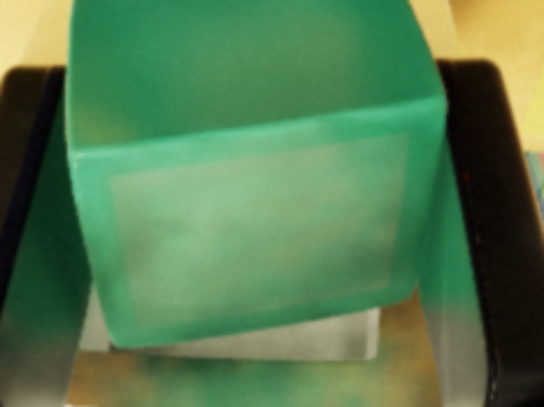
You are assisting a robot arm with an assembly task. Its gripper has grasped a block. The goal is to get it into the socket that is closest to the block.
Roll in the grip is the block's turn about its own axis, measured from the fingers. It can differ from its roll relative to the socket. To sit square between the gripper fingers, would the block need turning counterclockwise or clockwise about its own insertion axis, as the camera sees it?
Clockwise
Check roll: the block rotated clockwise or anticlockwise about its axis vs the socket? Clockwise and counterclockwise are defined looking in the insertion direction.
anticlockwise
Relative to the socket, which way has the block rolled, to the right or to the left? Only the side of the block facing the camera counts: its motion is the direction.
right
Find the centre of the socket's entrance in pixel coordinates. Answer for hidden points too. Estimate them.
(234, 272)
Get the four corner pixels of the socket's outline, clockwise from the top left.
(101, 190), (378, 198), (391, 360), (67, 348)
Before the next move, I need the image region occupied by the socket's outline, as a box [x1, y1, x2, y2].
[67, 190, 391, 360]
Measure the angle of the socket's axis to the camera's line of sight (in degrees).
37
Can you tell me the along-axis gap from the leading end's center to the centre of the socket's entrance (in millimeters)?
3.4
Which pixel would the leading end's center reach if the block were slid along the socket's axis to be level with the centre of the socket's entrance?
(254, 271)
